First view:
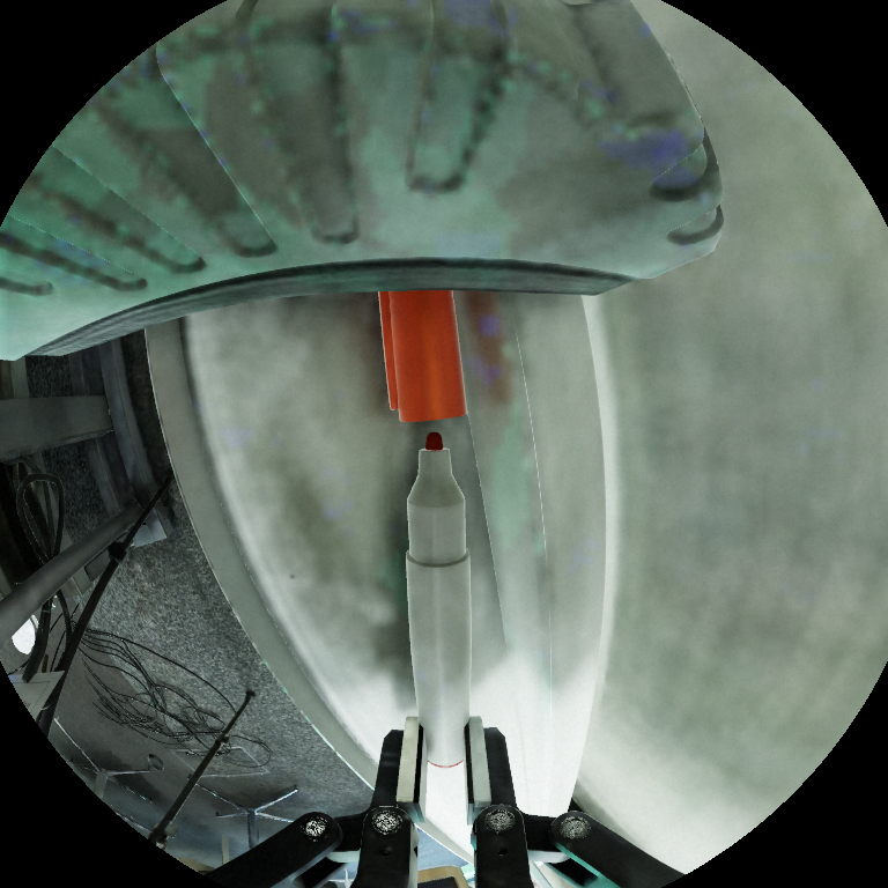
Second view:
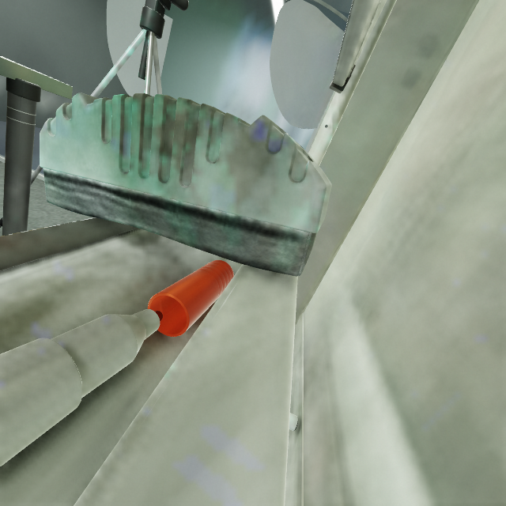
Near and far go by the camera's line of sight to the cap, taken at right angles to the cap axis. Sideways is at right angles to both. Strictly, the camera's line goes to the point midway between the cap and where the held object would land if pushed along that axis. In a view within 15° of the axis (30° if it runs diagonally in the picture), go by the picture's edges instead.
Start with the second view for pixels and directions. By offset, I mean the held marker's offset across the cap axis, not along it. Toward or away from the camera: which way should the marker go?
Away from the camera
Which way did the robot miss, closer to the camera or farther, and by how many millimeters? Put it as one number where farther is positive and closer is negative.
-1.2 mm
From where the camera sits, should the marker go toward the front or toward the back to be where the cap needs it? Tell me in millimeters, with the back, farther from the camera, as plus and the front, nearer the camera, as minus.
+1.2 mm
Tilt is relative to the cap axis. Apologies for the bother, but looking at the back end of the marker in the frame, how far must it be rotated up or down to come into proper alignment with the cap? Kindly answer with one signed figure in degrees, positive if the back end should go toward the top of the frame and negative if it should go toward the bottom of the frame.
-6°
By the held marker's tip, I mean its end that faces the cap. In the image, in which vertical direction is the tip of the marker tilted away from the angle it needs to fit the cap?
Down
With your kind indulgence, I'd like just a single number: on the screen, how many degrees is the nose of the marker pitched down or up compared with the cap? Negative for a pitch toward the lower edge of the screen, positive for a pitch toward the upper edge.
-6°
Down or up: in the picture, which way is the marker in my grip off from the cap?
up
